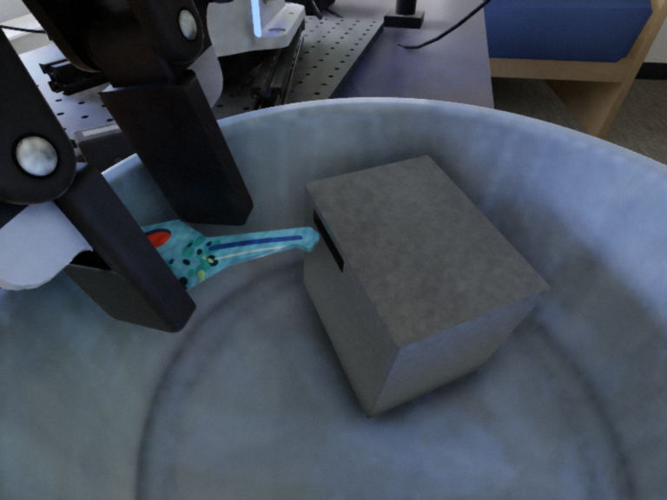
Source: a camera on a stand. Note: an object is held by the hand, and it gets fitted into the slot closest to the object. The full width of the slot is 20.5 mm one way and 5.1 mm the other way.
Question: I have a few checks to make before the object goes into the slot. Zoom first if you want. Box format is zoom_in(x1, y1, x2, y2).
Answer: zoom_in(90, 100, 400, 410)
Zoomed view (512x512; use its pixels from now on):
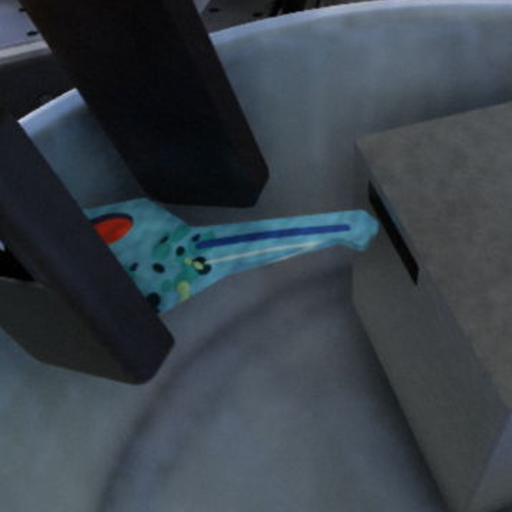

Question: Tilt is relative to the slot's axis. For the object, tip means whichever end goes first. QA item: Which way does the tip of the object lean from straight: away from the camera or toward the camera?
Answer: The tip leans 3° toward the camera.

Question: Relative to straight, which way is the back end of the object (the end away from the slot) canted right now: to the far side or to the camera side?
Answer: Far side

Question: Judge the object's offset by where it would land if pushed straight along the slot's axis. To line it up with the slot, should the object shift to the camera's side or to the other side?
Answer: the camera's side

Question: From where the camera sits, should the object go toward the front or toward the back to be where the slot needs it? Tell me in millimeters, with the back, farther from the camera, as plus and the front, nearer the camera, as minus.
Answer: -2 mm

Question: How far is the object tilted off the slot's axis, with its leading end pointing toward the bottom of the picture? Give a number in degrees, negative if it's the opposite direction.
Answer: 6

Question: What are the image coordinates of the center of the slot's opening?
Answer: (391, 230)

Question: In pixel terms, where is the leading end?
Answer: (378, 223)

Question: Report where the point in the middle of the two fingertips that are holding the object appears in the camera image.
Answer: (156, 274)

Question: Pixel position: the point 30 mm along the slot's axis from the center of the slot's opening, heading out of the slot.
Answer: (206, 283)

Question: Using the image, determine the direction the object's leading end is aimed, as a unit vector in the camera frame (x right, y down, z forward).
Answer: [0.95, -0.17, 0.25]

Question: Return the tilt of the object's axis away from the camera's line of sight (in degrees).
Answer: 77

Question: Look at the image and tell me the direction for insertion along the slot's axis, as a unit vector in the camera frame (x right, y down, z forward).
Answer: [0.91, -0.27, 0.30]

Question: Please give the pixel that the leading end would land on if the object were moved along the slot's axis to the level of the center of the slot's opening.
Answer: (386, 221)

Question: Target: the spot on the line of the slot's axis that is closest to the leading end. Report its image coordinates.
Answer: (383, 232)

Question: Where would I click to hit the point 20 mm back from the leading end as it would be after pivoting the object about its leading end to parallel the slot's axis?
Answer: (259, 257)
